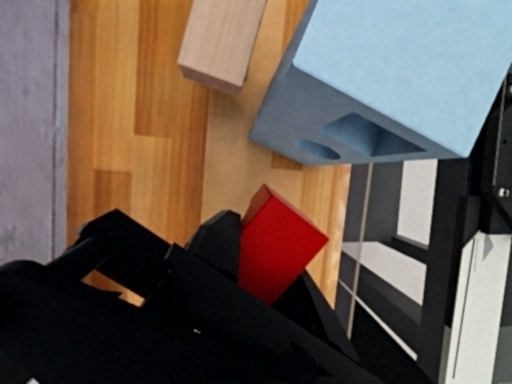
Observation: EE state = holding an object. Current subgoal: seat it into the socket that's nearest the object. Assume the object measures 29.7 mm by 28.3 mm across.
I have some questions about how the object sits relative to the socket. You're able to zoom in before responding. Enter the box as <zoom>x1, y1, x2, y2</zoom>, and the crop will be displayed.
<zoom>210, 0, 500, 290</zoom>
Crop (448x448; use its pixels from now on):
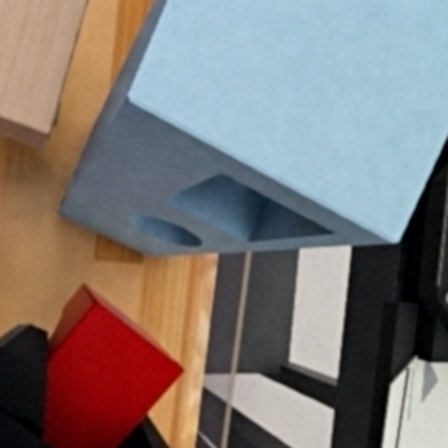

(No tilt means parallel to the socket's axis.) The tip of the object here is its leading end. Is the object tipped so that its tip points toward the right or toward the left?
Its tip points toward the right.

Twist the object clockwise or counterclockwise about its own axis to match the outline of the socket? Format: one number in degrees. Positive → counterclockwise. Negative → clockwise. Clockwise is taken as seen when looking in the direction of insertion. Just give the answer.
0
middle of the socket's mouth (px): (237, 214)
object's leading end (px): (129, 320)
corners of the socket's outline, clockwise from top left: (162, 200), (221, 172), (337, 233), (247, 242)
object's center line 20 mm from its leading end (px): (84, 373)
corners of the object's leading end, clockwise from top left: (83, 281), (151, 335), (187, 371), (97, 300)
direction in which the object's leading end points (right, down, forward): [0.63, -0.77, -0.11]
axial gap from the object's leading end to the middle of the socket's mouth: 38.0 mm
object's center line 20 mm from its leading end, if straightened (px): (101, 384)
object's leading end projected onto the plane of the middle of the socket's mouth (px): (182, 196)
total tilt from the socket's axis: 17 deg
